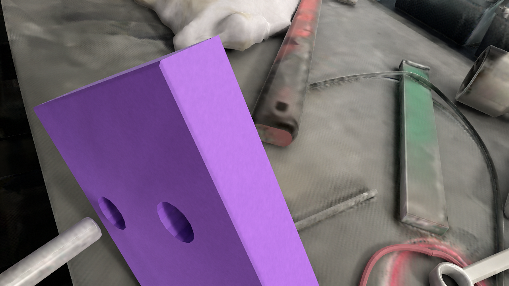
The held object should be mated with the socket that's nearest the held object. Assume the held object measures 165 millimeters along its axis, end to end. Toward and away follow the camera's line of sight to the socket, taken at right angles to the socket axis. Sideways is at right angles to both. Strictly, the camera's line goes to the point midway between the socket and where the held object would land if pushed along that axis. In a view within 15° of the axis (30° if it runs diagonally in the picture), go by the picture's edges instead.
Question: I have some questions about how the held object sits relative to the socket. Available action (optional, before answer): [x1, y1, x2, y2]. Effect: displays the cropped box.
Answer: [0, 96, 190, 286]
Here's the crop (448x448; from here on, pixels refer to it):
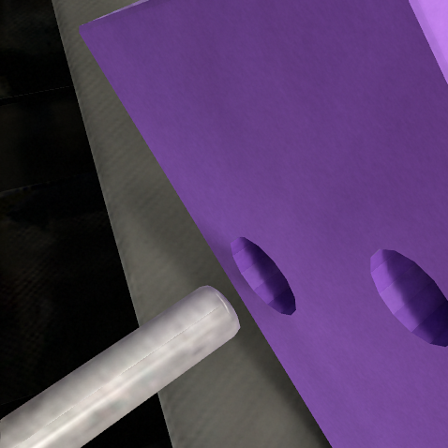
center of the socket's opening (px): (262, 276)
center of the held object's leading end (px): (225, 305)
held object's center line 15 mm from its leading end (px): (131, 370)
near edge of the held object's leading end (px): (232, 301)
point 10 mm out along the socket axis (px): (206, 317)
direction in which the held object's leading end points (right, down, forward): [0.62, -0.46, 0.63]
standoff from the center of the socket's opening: 6.0 mm
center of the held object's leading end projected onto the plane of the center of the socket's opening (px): (258, 282)
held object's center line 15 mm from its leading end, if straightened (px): (134, 372)
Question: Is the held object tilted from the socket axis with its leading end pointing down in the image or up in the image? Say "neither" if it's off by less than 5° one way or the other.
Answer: neither
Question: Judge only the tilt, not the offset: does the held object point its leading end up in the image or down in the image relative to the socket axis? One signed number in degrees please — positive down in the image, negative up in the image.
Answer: 2
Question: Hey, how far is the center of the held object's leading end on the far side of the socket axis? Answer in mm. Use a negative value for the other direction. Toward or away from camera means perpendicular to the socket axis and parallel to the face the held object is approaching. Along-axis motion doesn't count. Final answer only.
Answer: 3.2
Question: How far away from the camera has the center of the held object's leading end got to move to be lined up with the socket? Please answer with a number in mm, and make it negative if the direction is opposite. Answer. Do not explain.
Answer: -3.2
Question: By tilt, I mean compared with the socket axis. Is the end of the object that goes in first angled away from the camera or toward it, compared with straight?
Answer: toward
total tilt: 4°
